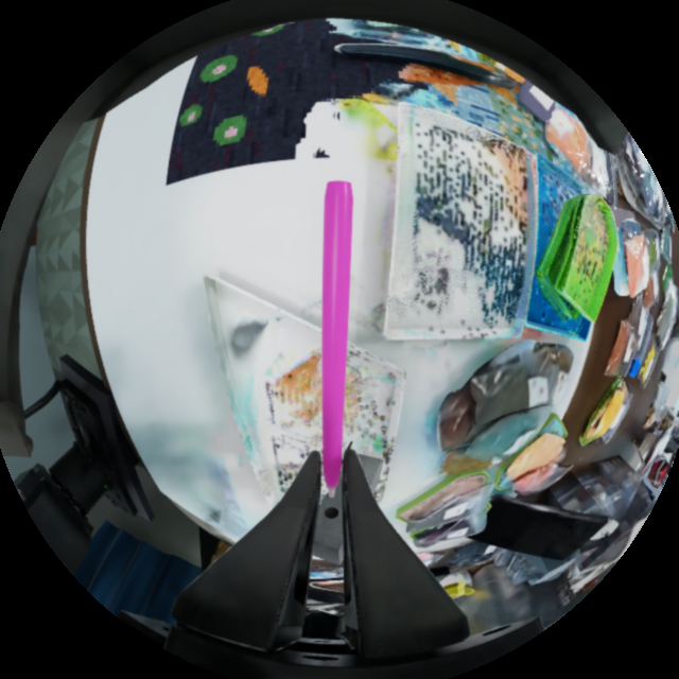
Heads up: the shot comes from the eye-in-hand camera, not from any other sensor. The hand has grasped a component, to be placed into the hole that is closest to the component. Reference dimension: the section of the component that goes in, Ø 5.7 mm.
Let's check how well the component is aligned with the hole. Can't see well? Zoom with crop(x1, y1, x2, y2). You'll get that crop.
crop(270, 450, 380, 560)
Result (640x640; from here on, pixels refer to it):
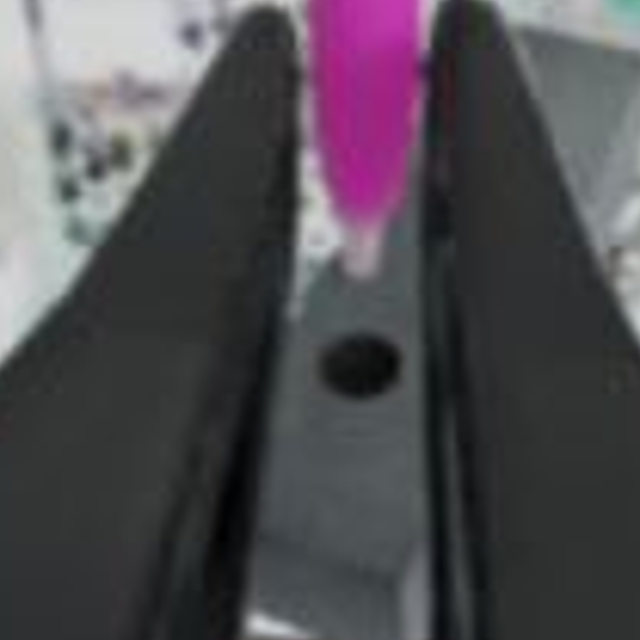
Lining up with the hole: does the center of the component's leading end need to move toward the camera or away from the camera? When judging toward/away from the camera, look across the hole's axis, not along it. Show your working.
Leading end at (359, 263), hole at (360, 365)
Gap along the axis ≈ 9.7 mm
Pushed straight in, it lands at (364, 326)
Its miss has a component of 39.0 px away from the camera
Scale that way ≈ 9.14 px/mm
Offset = 39.0 / 9.14 = 4.3 mm
Answer: Toward
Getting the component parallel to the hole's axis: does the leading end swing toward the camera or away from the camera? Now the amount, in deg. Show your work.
If it were straight, the component would be seen about 37° from end-on
It's seen about 31° from end-on
Its rear end leans 37 - 31 = 6° toward the camera, so its leading end points away from the camera
Answer: Toward, 6°
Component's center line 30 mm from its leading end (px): (363, 42)
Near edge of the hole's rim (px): (362, 398)
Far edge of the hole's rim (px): (357, 333)
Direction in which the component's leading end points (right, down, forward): [-0.03, 0.92, 0.39]
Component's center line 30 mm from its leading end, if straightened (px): (341, 7)
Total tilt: 7°
